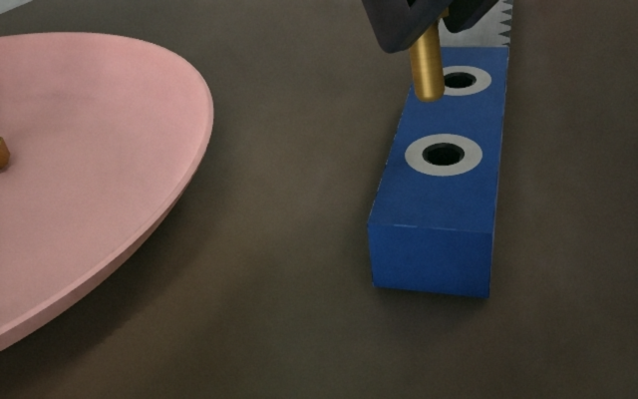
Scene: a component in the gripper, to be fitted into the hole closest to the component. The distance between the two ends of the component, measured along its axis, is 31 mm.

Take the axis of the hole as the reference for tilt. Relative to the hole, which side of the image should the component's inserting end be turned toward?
Left
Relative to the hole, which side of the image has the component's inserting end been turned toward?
Right
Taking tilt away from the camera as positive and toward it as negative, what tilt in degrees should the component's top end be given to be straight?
-11°
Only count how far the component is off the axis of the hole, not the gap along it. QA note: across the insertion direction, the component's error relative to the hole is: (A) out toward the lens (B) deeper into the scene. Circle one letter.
B
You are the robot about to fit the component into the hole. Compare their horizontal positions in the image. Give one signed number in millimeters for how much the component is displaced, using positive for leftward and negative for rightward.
+3.2 mm
